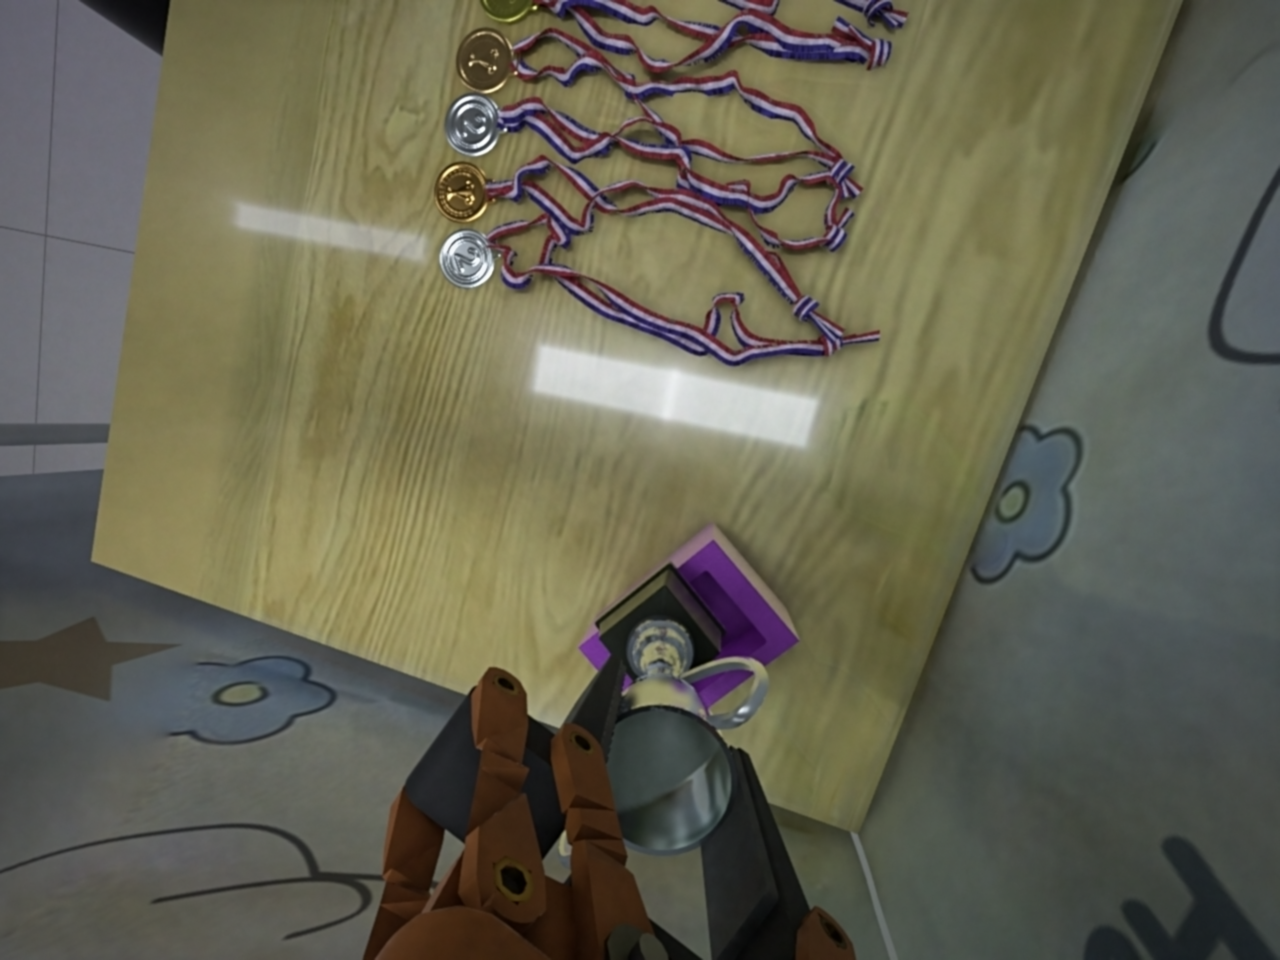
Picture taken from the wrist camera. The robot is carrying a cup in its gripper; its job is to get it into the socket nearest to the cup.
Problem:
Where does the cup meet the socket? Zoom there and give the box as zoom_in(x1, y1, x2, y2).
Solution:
zoom_in(410, 330, 1010, 930)
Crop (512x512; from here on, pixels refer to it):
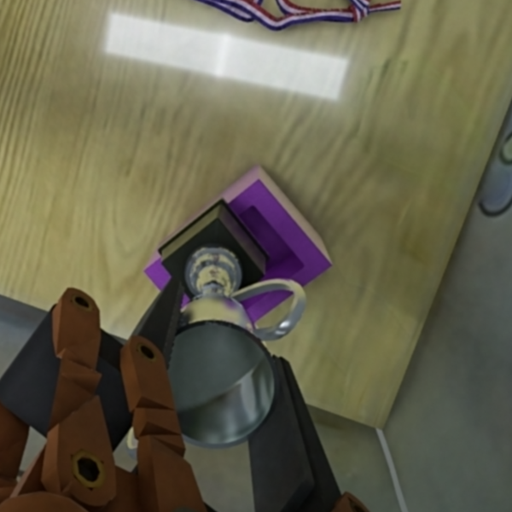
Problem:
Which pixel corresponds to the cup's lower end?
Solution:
(213, 250)
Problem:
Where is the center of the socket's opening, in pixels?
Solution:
(245, 261)
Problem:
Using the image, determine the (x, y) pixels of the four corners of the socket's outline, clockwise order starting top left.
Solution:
(186, 256), (253, 203), (305, 266), (237, 316)
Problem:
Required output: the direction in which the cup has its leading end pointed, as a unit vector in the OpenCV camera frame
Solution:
[0.06, -0.02, 1.00]
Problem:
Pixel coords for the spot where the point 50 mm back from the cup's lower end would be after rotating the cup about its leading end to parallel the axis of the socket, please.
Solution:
(204, 287)
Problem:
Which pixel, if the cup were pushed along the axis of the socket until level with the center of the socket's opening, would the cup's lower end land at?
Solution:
(215, 241)
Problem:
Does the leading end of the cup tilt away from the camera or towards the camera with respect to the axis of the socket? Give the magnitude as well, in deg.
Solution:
Away, 5°
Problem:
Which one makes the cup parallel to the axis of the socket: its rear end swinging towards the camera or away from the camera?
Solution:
Away
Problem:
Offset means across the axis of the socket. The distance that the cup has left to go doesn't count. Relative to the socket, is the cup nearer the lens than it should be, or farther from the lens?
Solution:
Nearer
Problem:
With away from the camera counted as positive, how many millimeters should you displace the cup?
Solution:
10.1 mm
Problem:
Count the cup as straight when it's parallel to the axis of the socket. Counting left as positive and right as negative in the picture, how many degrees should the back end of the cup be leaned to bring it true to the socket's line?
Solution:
3°
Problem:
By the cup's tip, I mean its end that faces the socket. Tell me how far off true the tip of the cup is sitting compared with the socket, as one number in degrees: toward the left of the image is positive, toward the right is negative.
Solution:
3°
